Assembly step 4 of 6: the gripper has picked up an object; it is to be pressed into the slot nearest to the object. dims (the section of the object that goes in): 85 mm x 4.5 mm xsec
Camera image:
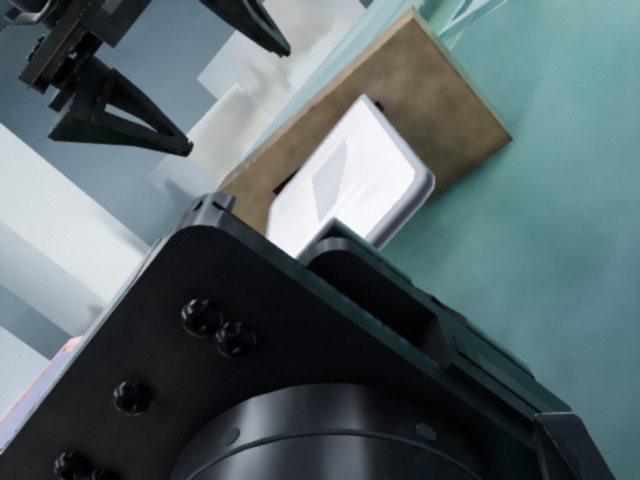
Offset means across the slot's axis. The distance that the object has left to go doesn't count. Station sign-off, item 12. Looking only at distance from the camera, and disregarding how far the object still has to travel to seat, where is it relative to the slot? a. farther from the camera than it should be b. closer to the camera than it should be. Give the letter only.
b
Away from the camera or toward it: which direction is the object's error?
Toward the camera.
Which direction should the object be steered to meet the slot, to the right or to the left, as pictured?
It should be steered to the right.
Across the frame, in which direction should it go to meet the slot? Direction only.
right
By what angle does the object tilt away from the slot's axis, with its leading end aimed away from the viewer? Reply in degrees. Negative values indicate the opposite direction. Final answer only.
12
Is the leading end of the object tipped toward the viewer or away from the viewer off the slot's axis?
away
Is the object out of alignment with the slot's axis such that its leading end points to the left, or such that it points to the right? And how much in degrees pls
6° left
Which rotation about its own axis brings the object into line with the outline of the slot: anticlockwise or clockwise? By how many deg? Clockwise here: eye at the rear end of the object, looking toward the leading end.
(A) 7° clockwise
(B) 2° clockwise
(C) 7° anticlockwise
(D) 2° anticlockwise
A
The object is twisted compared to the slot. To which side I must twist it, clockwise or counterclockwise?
Clockwise
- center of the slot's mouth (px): [325, 152]
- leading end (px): [318, 152]
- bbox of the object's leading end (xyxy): [274, 97, 364, 204]
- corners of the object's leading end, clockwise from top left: [358, 97], [364, 102], [280, 204], [274, 199]
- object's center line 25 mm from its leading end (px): [319, 163]
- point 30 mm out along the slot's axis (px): [318, 173]
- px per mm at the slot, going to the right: 1.7
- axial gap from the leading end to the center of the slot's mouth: 9 mm
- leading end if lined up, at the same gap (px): [323, 158]
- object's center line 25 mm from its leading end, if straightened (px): [311, 170]
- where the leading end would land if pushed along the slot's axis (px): [320, 146]
